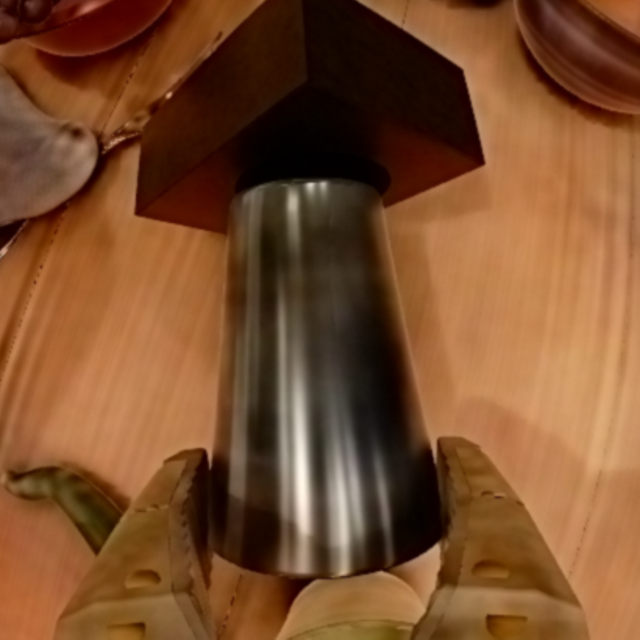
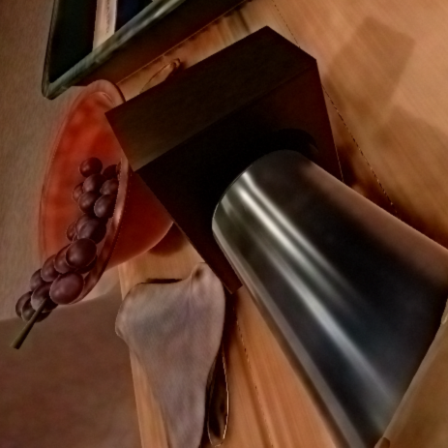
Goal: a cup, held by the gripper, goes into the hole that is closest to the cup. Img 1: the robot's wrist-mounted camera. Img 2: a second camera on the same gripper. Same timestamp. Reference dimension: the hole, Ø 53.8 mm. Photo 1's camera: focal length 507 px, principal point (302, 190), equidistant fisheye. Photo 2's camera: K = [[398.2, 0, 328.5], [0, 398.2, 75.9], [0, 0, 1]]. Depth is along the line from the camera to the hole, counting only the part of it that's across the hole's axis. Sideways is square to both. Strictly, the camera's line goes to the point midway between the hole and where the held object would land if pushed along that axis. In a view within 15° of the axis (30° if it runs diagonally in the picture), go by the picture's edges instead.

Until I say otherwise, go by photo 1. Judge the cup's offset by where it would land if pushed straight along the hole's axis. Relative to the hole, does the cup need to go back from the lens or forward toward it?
Back from the lens, 10 mm.
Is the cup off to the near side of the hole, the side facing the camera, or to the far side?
near
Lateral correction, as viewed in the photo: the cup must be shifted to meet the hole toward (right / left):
Right
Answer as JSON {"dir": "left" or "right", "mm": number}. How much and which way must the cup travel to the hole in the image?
{"dir": "right", "mm": 3}
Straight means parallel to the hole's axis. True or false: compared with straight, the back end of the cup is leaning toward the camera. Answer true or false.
false
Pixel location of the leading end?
(305, 197)
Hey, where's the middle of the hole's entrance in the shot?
(313, 188)
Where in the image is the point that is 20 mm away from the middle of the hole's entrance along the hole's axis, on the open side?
(316, 244)
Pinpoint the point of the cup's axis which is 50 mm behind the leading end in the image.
(313, 355)
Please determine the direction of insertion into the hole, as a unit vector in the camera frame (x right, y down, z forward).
[-0.05, -0.92, 0.40]
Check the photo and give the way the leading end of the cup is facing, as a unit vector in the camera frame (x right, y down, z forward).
[-0.05, -0.96, 0.27]
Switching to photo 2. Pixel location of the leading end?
(259, 194)
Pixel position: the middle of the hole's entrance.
(271, 179)
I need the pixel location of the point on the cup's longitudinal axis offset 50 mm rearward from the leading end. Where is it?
(343, 282)
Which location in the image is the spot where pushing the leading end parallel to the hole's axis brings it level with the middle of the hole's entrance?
(251, 183)
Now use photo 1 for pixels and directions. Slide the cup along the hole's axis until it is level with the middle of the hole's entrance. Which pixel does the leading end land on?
(303, 177)
